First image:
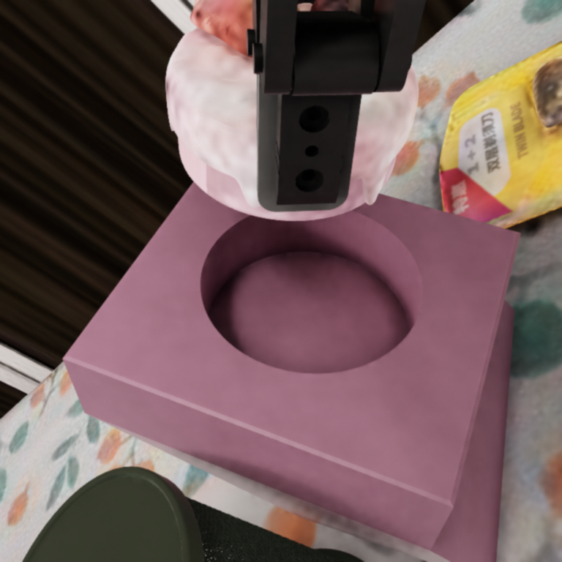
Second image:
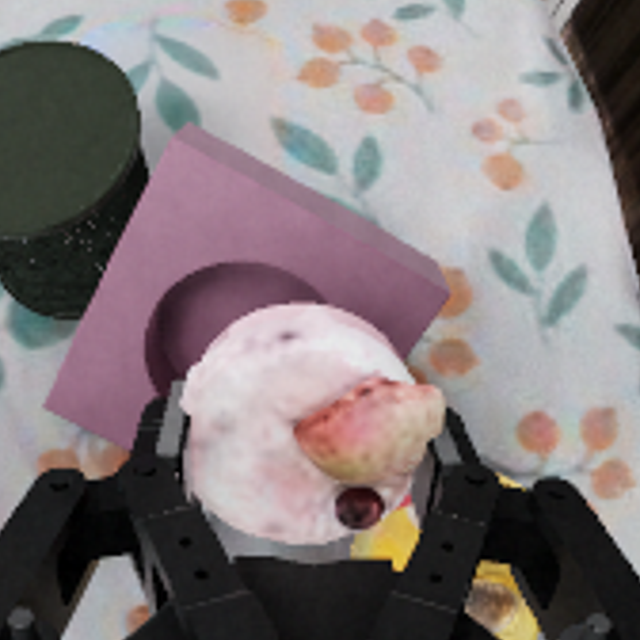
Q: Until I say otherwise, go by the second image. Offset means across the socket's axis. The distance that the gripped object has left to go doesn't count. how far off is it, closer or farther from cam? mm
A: closer, 8.0 mm

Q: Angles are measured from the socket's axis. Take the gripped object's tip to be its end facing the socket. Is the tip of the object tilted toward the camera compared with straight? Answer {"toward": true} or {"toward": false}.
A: {"toward": true}

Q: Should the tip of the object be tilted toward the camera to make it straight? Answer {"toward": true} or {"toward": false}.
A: {"toward": false}

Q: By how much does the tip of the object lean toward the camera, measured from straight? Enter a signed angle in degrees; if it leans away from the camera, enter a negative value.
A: 2.3°

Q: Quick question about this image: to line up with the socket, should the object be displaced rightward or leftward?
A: It should be displaced leftward.

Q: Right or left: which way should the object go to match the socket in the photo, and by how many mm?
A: Left, 19.2 mm

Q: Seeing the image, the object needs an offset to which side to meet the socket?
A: The left
